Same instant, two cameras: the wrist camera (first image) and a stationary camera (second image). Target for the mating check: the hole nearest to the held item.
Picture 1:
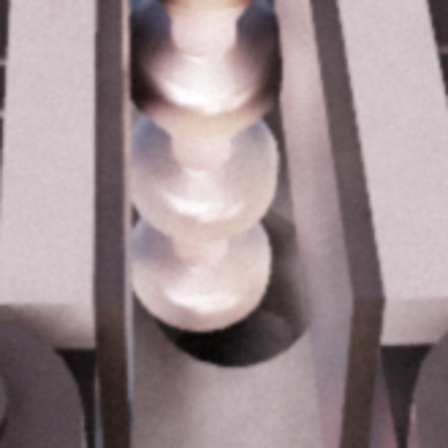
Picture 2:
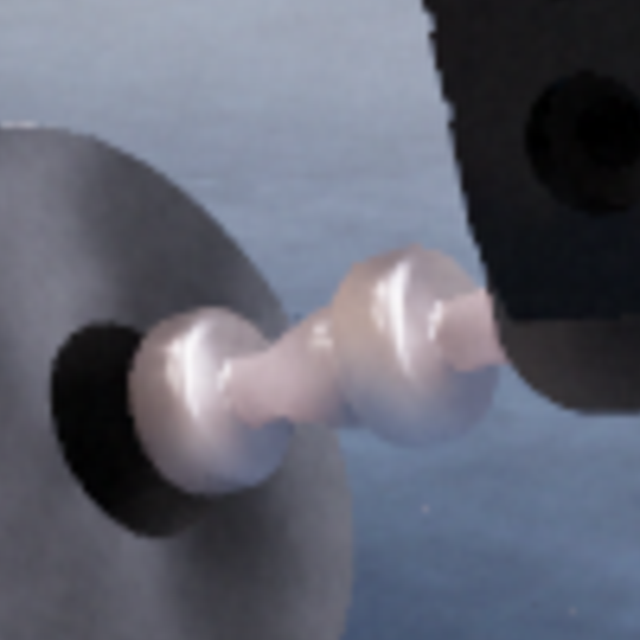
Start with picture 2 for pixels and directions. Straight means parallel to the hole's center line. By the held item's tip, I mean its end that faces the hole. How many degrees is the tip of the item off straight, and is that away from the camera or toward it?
3°, away from the camera
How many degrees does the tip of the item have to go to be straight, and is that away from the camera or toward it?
3°, toward the camera
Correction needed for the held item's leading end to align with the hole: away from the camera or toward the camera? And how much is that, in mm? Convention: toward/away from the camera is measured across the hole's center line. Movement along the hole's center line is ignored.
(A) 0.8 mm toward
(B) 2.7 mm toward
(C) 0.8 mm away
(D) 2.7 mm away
B
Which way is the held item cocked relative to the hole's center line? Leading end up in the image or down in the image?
Up
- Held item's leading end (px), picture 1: (198, 271)
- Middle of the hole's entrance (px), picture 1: (232, 282)
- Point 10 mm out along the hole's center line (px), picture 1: (228, 244)
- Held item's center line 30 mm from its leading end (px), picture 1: (202, 83)
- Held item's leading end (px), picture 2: (186, 408)
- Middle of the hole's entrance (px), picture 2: (135, 429)
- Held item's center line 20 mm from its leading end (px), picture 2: (443, 339)
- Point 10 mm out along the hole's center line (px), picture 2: (251, 372)
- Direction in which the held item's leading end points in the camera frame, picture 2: [-0.75, 0.18, 0.64]
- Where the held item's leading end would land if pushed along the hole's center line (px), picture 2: (160, 421)
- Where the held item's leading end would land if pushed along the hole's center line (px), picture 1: (200, 279)
